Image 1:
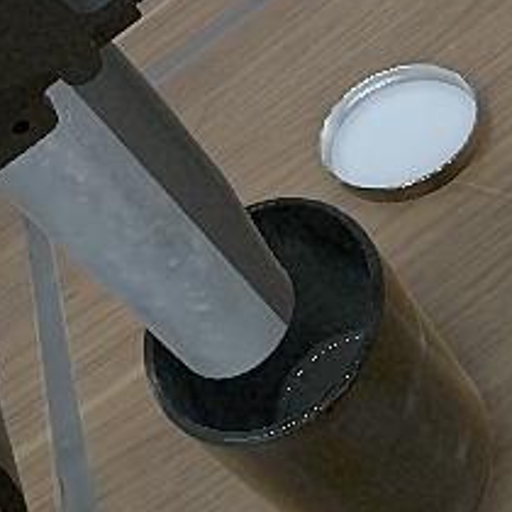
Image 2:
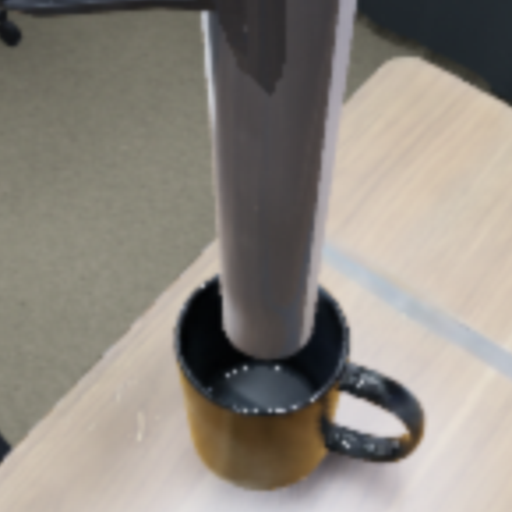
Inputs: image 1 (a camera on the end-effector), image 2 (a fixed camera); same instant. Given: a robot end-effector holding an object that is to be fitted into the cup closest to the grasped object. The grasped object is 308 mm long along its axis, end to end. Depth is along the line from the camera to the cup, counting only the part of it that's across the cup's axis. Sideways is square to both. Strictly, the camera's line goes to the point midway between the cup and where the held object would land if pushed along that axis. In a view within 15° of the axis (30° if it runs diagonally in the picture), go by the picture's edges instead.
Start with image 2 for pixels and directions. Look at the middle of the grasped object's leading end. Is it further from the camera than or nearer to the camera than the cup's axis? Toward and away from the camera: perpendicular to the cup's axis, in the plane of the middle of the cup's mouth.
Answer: further

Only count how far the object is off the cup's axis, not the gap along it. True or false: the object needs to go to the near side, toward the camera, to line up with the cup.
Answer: True

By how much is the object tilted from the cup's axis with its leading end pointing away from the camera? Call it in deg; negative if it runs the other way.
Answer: 0
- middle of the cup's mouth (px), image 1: [252, 305]
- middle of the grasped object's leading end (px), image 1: [234, 314]
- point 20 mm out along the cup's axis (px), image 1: [223, 272]
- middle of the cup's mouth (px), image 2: [262, 335]
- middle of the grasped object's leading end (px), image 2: [268, 322]
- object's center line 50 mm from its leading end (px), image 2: [270, 256]
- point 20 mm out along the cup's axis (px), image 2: [263, 312]
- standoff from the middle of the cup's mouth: 3 mm
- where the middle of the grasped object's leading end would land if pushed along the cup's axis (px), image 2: [268, 325]
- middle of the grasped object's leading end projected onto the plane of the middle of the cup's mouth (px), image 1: [238, 318]
